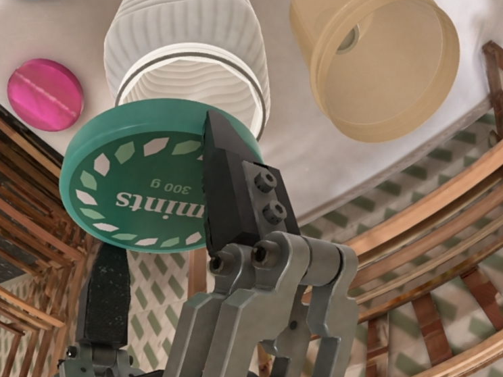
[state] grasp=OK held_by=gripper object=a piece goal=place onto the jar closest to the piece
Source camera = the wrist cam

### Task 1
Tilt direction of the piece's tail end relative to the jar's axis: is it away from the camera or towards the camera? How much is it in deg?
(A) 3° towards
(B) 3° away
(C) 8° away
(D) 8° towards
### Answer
B

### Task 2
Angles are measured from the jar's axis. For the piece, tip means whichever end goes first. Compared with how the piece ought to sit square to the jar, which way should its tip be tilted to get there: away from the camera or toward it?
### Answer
Away from the camera

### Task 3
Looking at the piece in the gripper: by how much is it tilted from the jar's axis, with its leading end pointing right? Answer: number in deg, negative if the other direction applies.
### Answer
-5

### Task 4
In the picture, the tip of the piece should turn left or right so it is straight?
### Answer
right

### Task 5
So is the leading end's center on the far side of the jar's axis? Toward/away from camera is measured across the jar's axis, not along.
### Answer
no

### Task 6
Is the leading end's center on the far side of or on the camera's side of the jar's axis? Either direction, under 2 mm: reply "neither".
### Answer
camera's side

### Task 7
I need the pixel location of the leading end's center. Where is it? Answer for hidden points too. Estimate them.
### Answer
[163, 179]

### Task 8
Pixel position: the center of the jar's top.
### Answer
[189, 122]

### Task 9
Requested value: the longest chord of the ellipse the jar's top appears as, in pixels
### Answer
153 px

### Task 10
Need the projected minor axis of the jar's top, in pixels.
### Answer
124 px

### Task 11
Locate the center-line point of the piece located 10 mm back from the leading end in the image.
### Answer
[163, 197]

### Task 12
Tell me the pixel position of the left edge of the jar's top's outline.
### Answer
[113, 118]

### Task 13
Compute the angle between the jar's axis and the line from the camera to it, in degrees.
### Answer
37°

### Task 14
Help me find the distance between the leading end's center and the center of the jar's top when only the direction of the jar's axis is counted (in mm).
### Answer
50.1 mm

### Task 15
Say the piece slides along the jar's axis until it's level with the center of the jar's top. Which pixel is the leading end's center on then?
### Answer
[169, 114]
